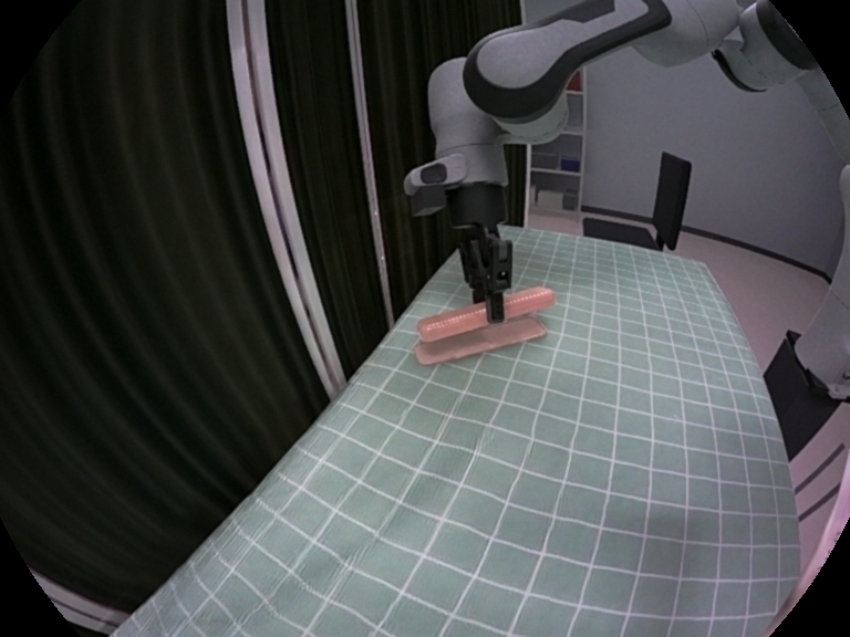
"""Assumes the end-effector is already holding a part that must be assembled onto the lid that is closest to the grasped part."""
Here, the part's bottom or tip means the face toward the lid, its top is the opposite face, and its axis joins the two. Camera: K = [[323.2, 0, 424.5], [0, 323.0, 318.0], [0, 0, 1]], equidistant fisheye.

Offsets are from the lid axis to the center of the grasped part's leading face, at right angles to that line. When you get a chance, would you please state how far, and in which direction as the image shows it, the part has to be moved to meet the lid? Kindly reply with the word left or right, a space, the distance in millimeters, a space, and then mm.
left 8.3 mm

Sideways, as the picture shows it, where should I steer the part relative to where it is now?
Further left

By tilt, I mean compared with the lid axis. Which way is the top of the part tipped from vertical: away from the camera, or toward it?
away

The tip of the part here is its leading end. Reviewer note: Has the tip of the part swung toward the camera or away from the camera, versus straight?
The tip has swung 19° toward the camera.

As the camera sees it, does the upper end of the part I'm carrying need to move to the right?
Yes

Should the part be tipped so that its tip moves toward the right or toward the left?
Its tip should move toward the left.
